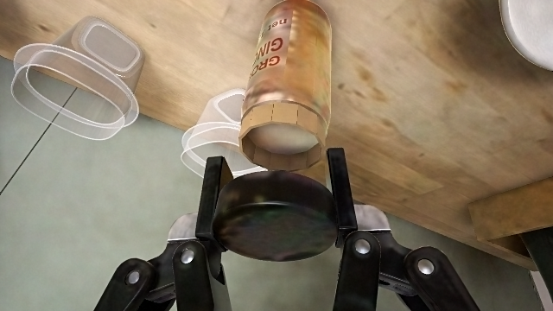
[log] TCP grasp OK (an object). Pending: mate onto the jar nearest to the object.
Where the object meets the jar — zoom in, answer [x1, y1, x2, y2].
[150, 70, 370, 290]
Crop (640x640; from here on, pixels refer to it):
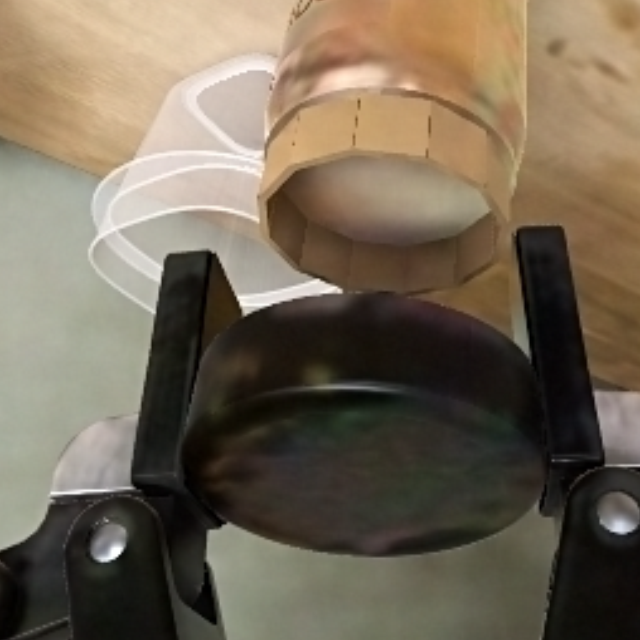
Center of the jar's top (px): [382, 230]
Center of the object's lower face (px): [368, 392]
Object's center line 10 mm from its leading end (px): [365, 456]
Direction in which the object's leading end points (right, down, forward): [0.04, -0.76, 0.65]
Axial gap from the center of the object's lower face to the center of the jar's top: 31.0 mm
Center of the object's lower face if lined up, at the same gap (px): [363, 402]
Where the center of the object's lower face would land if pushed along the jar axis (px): [386, 218]

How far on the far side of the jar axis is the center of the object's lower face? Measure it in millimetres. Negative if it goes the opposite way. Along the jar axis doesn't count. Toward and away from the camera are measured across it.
-3.8

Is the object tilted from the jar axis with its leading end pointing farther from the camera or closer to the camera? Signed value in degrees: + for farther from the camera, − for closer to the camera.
7.1

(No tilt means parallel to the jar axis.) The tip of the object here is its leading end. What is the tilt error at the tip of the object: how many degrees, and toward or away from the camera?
7.1° away from the camera

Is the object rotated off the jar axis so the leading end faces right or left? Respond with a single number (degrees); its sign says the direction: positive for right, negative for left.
-3.1

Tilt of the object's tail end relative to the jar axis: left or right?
Right
